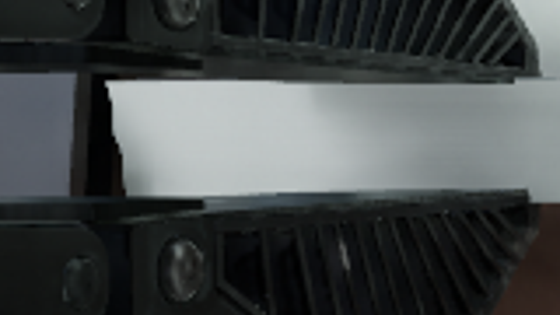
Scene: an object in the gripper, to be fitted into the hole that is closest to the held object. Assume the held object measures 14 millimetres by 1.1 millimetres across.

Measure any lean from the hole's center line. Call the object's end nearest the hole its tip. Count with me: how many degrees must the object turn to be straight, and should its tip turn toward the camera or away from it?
1.8 degrees, toward the camera.
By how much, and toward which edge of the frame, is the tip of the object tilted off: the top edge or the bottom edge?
4.1° toward the top edge
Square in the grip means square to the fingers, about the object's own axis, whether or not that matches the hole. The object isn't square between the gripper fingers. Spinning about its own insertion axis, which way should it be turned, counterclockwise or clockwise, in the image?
clockwise
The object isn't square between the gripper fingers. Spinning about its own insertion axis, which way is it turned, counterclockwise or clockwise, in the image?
counterclockwise
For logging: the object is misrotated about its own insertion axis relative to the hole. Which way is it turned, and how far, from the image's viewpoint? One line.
counterclockwise 26.0 degrees
